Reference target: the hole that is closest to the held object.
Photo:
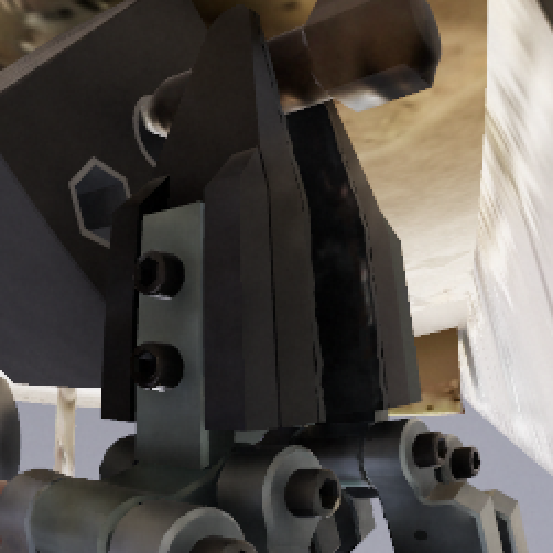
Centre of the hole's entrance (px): [161, 134]
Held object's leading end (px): [151, 118]
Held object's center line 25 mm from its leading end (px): [257, 83]
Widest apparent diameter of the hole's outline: 70 px
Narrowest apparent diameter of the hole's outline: 39 px
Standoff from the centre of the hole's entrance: 2.9 mm
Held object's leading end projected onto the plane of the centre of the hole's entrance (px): [139, 123]

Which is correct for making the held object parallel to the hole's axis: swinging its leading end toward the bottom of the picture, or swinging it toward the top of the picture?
Down

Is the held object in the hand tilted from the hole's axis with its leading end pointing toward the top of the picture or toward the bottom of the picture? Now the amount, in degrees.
2 deg up

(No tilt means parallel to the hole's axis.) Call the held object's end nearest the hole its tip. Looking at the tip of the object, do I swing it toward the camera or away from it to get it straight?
Toward

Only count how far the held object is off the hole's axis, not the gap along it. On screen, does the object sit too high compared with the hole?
Yes

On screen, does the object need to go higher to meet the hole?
No

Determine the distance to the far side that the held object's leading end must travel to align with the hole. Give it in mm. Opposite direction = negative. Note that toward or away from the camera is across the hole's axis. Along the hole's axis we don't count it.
+5.5

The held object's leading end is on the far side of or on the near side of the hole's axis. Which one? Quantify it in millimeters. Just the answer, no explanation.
5.5 mm to the near side
